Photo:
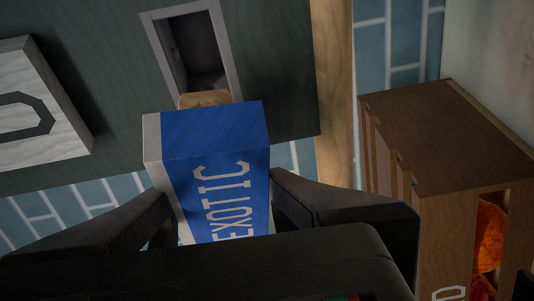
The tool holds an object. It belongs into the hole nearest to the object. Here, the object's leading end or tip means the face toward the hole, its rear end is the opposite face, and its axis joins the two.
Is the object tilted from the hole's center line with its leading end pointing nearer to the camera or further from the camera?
nearer
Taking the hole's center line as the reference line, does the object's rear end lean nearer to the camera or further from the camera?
further
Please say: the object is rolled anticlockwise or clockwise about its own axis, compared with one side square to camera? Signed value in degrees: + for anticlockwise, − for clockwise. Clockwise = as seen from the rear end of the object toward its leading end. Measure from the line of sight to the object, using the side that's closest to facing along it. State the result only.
3
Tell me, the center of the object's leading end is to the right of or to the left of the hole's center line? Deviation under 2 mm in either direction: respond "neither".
right
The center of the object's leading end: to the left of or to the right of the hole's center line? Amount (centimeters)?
right, 0.38 cm
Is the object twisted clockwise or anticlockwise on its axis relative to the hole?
clockwise
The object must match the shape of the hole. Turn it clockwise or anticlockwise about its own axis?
anticlockwise
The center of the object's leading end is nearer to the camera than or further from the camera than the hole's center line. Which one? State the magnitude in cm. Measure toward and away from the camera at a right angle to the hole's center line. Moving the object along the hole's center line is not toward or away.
further, 1.29 cm
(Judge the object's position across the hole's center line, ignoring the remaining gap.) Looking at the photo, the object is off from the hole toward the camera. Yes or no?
No
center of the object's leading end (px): (209, 120)
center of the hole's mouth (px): (196, 63)
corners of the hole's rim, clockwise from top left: (153, 20), (209, 9), (233, 100), (186, 109)
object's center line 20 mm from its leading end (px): (214, 167)
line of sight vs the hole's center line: 35°
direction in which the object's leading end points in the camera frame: [-0.15, -0.86, 0.49]
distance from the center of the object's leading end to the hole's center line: 1.35 cm
